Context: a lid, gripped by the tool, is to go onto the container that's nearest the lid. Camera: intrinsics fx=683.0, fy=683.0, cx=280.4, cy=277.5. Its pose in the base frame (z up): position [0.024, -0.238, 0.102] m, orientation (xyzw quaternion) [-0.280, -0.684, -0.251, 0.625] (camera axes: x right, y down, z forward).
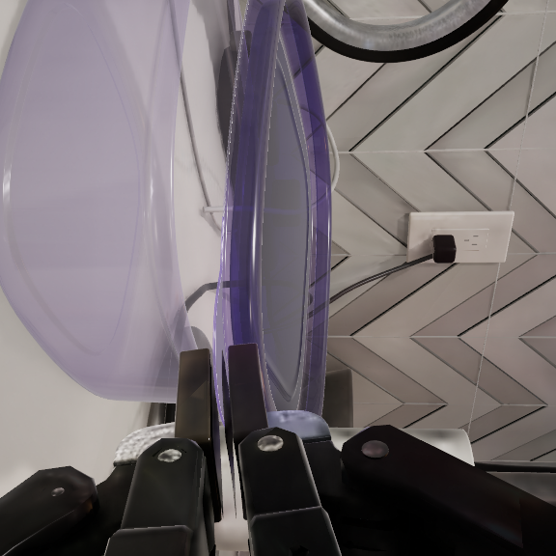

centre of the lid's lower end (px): [281, 238]
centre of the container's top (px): [231, 185]
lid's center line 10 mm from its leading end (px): [307, 237]
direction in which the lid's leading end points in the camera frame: [-0.98, 0.00, 0.18]
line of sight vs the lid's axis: 79.5°
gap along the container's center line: 19 mm
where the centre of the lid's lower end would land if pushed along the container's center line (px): [233, 238]
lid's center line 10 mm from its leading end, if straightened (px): [307, 237]
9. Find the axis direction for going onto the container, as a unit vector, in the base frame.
[0.00, 0.00, -1.00]
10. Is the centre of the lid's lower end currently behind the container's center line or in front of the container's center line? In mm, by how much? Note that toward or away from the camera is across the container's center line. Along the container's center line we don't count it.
Hard to tell from this view: probably between 4 mm in front and 6 mm behind. I'd look again from closer, or from another side.
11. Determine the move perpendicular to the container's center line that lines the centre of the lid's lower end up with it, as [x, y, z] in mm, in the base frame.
[-11.6, -17.2, 0.0]
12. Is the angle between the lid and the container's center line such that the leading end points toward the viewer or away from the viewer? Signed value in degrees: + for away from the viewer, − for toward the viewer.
5.2
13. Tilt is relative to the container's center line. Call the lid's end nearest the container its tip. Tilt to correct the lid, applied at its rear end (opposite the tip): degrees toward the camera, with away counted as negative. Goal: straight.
-5.2°
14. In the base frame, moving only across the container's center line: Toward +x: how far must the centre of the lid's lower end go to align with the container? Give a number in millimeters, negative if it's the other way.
-12
